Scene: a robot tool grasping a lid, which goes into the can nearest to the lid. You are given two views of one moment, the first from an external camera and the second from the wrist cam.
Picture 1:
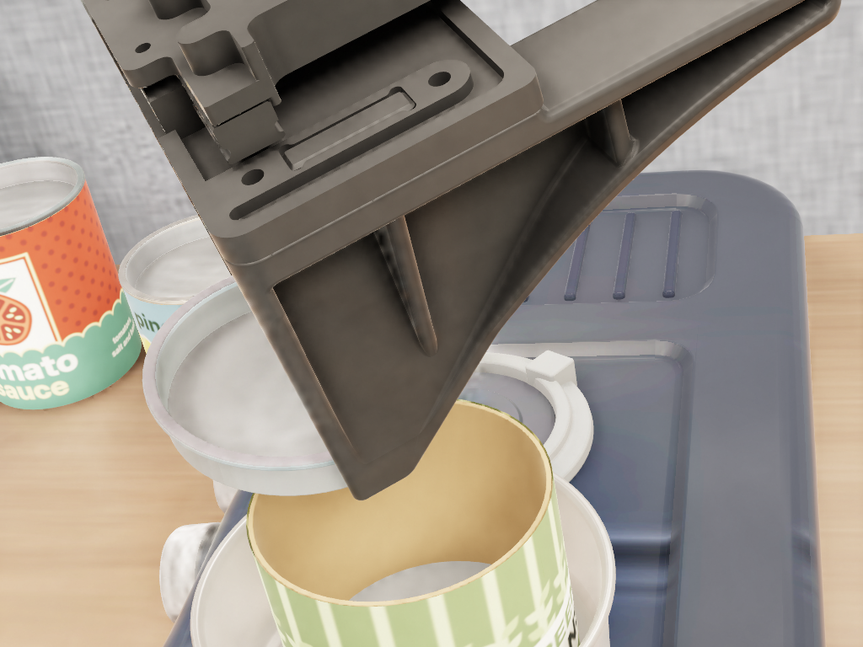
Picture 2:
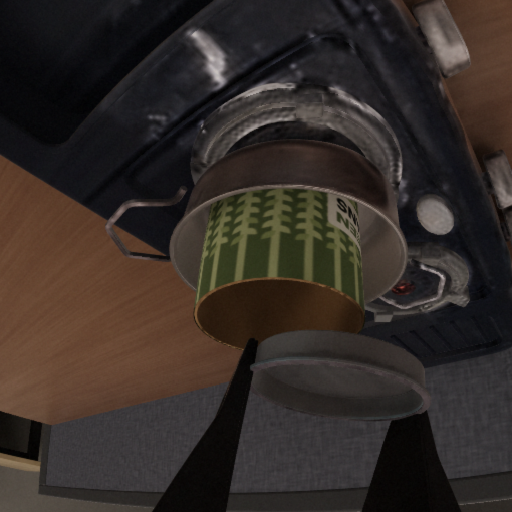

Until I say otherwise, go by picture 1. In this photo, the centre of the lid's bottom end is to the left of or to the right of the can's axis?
left

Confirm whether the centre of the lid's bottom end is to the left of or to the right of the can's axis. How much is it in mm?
12.8 mm left
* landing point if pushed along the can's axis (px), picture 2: (338, 321)
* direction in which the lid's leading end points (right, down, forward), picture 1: [0.06, 0.77, 0.64]

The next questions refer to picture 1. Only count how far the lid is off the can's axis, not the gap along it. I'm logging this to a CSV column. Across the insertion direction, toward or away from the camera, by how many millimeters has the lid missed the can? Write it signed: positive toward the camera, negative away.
-17.5

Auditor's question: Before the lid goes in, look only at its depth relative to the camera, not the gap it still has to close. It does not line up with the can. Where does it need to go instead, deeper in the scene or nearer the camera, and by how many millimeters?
Nearer the camera, 17.5 mm
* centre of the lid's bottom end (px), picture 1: (307, 392)
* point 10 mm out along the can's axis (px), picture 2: (278, 348)
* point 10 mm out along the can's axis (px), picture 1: (389, 454)
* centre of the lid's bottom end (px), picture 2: (339, 367)
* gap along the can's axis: 17.5 mm
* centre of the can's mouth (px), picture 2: (279, 323)

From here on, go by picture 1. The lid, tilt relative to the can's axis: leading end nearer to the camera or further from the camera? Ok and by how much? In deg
7.4° further
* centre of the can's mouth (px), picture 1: (398, 492)
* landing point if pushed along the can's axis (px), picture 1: (325, 457)
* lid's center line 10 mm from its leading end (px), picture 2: (336, 394)

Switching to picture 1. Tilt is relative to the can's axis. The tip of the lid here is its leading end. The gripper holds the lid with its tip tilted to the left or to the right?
The tip is tilted to the left.
